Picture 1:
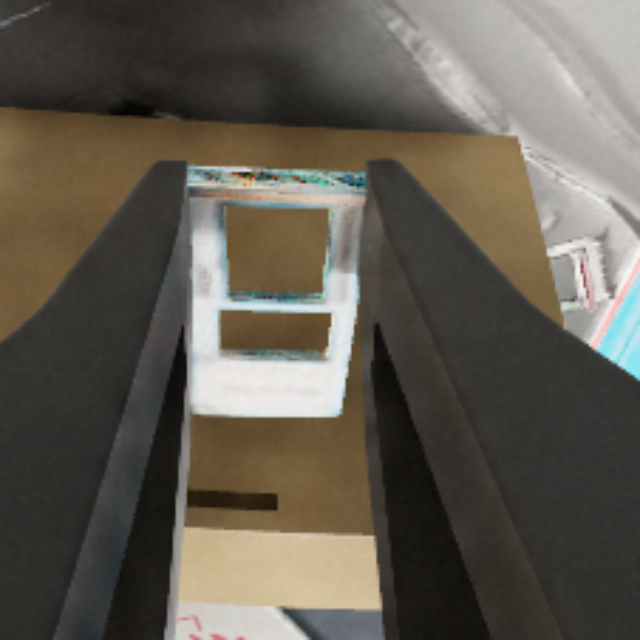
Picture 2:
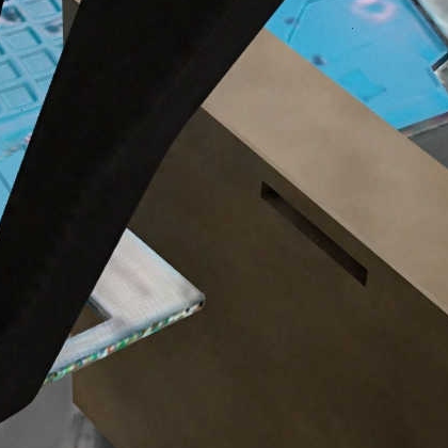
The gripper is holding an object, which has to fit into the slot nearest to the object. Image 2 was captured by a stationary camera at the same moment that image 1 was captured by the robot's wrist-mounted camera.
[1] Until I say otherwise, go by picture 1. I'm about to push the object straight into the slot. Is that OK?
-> No. Swing the object's back end 9 deg farther from the camera, pivoting on its leading end. Move the object 6.3 mm left and 0.5 mm farther from the camera. Then slide it straight in.
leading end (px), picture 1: (265, 413)
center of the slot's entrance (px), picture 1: (201, 498)
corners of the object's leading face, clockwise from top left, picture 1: (191, 405), (338, 410), (338, 419), (190, 415)
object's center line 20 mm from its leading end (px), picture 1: (275, 300)
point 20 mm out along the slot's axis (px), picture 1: (208, 383)
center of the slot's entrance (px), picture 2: (312, 232)
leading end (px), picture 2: (160, 259)
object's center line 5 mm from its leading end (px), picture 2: (124, 274)
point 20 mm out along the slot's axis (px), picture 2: (170, 312)
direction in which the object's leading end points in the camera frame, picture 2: [0.76, -0.31, 0.57]
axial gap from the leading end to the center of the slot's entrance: 16.5 mm
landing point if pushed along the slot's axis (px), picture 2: (276, 196)
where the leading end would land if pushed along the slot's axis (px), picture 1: (255, 506)
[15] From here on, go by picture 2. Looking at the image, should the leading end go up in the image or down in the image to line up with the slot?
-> down
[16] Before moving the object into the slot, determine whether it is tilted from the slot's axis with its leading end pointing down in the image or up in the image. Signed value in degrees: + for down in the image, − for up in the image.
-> 5
